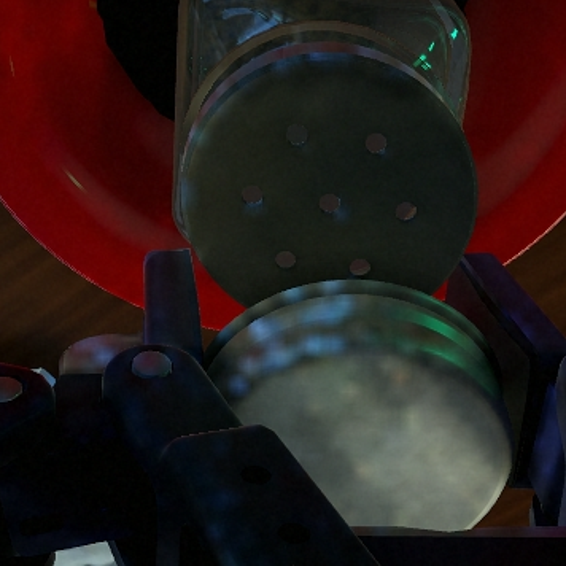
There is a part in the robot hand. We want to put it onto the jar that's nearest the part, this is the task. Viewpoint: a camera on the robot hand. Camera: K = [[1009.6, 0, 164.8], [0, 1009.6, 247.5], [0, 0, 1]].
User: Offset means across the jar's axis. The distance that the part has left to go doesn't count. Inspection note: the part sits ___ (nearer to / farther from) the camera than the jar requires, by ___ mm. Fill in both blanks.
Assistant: Farther from, 29.3 mm

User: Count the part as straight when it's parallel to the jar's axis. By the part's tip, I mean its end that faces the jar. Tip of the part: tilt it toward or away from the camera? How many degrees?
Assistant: Away, 9°

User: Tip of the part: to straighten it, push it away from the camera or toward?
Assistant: Away

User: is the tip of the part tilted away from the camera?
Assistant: no
